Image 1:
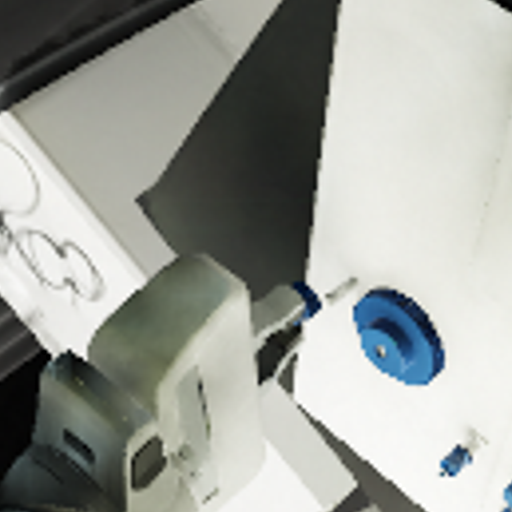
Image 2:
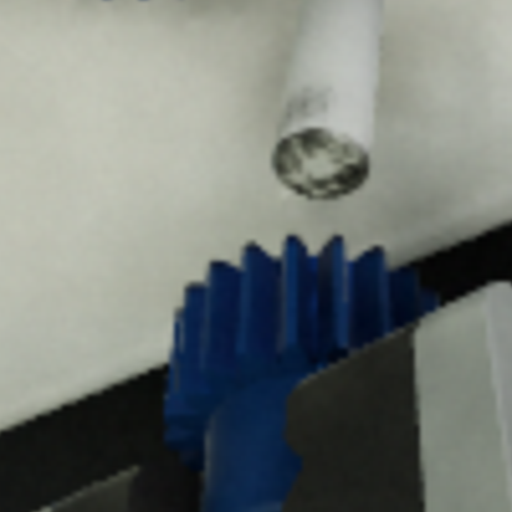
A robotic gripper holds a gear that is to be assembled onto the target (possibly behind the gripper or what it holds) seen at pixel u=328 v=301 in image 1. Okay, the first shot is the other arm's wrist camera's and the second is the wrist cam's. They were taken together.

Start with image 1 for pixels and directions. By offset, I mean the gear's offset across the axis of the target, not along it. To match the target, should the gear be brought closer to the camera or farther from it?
Farther
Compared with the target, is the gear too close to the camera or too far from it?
Too close
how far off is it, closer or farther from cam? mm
closer, 2.0 mm
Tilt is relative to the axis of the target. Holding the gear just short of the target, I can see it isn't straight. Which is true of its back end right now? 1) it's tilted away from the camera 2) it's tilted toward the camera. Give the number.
1
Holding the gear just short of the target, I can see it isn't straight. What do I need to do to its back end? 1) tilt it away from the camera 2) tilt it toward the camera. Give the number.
2
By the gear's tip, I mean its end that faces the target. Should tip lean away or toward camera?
away
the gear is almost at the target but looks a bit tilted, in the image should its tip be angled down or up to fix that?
its tip should be angled down.
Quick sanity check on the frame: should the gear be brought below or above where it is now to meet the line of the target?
Below
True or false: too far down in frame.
False
